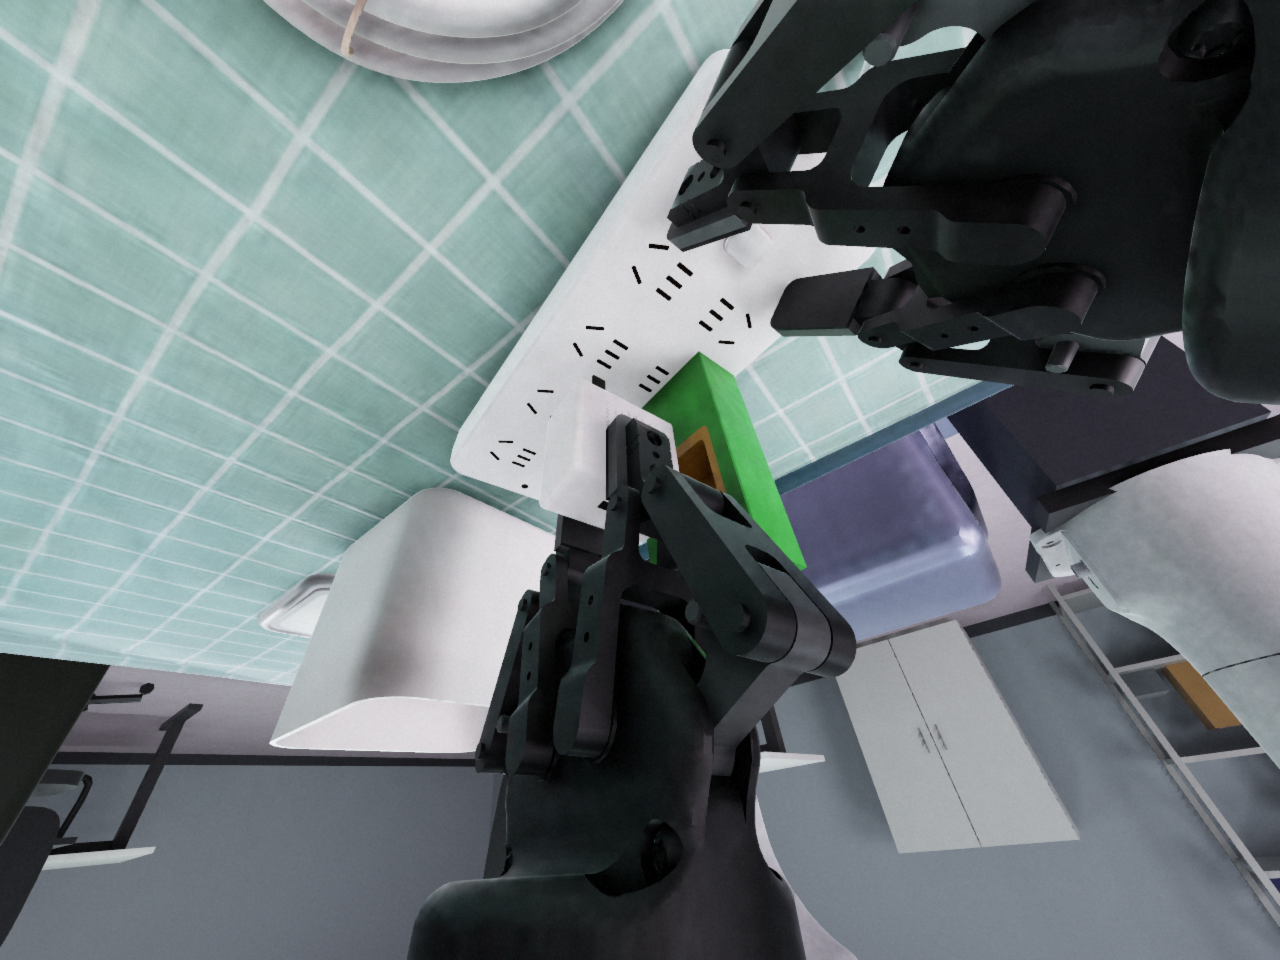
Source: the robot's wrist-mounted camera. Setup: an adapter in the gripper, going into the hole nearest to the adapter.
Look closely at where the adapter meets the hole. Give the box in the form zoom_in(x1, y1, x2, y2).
zoom_in(520, 360, 770, 610)
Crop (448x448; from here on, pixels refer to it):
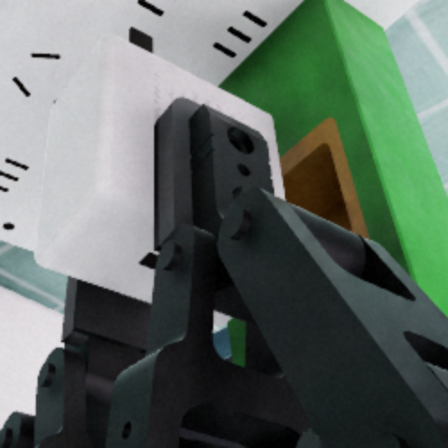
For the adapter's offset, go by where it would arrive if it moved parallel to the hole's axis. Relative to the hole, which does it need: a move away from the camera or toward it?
toward
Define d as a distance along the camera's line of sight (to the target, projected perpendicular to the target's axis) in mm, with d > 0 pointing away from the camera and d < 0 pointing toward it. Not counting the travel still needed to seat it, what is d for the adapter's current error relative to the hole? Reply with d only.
17.8
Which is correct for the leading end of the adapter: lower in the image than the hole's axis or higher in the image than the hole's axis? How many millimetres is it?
higher, 3.3 mm
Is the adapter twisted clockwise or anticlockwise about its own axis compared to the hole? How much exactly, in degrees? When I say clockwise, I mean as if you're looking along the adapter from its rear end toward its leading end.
0 degrees
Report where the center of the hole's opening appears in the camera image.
(302, 256)
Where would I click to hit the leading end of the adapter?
(250, 218)
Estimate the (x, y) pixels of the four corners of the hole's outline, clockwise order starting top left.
(245, 207), (327, 139), (377, 320), (275, 383)
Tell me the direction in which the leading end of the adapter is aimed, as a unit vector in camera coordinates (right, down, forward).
[0.81, 0.34, 0.47]
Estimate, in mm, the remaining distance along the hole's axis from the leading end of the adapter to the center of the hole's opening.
4.4 mm
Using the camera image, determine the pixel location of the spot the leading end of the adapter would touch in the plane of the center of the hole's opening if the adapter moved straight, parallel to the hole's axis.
(263, 224)
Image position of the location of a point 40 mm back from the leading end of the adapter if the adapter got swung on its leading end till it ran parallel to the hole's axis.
(107, 156)
